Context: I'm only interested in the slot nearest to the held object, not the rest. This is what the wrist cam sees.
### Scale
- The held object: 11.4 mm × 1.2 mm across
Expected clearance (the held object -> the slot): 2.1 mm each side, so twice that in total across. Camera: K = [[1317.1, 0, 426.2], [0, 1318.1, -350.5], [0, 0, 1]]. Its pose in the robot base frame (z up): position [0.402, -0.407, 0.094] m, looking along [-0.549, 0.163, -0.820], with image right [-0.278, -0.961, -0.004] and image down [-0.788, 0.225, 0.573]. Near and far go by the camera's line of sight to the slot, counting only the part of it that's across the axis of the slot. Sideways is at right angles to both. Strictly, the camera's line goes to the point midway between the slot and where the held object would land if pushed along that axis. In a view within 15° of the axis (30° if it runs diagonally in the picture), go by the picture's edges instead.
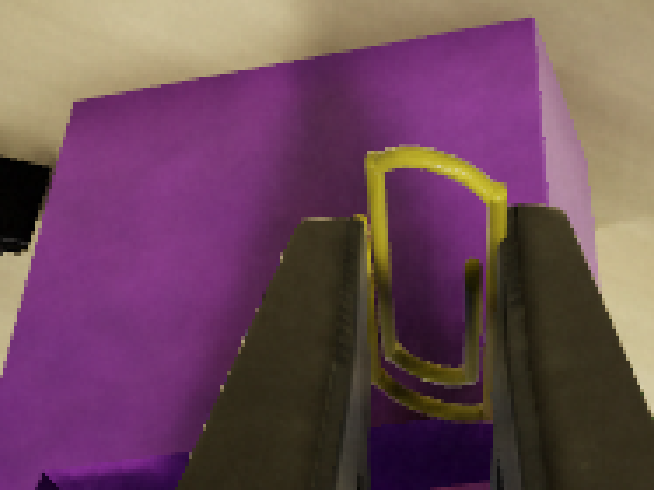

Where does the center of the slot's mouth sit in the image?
[411, 455]

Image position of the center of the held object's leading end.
[431, 410]

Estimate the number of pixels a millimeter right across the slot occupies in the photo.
12.8

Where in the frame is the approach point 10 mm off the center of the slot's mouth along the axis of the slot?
[375, 397]

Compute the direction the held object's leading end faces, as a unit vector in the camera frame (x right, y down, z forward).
[0.01, 0.77, 0.64]

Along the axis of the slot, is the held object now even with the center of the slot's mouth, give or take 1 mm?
Yes

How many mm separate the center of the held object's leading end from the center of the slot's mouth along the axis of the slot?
0.9 mm

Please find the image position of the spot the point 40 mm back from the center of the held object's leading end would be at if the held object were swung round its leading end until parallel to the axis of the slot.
[268, 132]

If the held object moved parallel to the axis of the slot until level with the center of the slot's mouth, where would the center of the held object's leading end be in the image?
[434, 415]

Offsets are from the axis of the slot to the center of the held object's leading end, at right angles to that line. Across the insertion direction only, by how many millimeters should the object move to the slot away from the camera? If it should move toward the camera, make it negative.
-1.3 mm

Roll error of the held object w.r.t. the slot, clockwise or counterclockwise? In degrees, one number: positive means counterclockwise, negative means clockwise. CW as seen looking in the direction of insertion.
-17

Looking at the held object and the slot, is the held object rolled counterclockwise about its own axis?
No

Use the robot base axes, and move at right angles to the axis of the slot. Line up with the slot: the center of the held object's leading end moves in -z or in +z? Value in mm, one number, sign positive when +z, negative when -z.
+2.9

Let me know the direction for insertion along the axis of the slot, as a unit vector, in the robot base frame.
[-1.00, 0.00, 0.00]

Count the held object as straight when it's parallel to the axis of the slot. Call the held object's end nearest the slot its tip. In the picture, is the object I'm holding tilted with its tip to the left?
Yes

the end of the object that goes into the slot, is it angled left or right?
left

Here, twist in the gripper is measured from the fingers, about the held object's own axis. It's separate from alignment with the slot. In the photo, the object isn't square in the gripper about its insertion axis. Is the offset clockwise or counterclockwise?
Clockwise

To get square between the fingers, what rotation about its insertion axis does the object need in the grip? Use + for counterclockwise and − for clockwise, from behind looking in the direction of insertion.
17°

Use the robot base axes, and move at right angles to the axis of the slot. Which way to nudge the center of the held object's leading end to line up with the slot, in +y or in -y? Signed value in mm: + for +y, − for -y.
+2.1

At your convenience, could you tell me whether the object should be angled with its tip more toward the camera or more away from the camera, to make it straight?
Toward

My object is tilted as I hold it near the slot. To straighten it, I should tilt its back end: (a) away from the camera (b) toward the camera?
a
